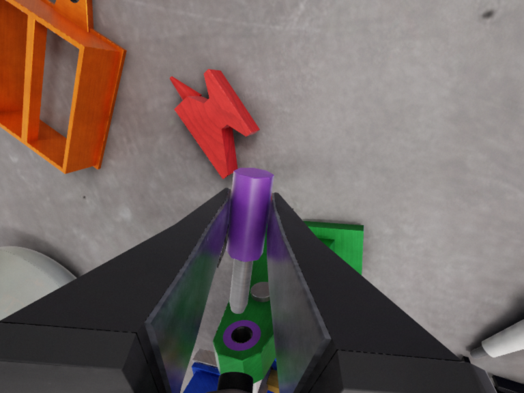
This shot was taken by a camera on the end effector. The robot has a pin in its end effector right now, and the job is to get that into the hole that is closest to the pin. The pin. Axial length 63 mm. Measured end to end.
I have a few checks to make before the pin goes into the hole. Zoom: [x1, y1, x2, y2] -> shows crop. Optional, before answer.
[180, 230, 320, 370]
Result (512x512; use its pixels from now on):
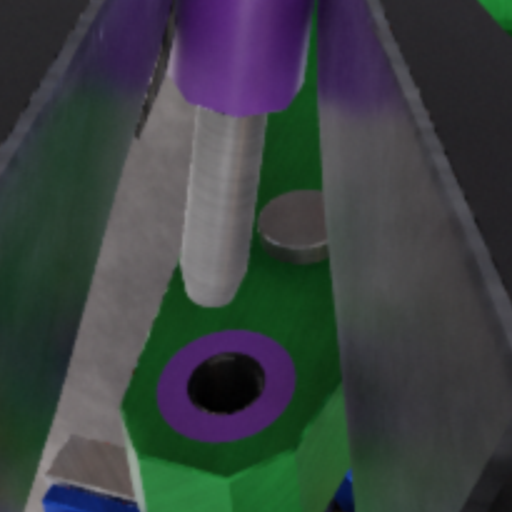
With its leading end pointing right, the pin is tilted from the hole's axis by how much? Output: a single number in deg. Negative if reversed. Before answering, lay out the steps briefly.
Leading end at (210, 291)
30 mm back along its center line: (236, 74)
If it were straight, that would be at (177, 72)
The difference has a component of 57.6 px right
At about 9.01 px/mm, that's 57.6 / 9.01 = 6.4 mm
Its back end leans asin(6.4 / 30) = 12° that way, so its leading end points left
Answer: -12
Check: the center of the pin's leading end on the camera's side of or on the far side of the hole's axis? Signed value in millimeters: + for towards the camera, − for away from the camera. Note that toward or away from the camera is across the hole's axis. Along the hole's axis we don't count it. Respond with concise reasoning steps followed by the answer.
Leading end at (210, 291), hole at (226, 383)
Gap along the axis ≈ 17.0 mm
Pushed straight in, it lands at (227, 400)
Its miss has a component of 17.3 px towards the camera
Scale that way ≈ 6.1 px/mm
Offset = 17.3 / 6.1 = 2.8 mm
Answer: 2.8
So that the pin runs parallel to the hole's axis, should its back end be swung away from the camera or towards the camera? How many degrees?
away, 3 degrees
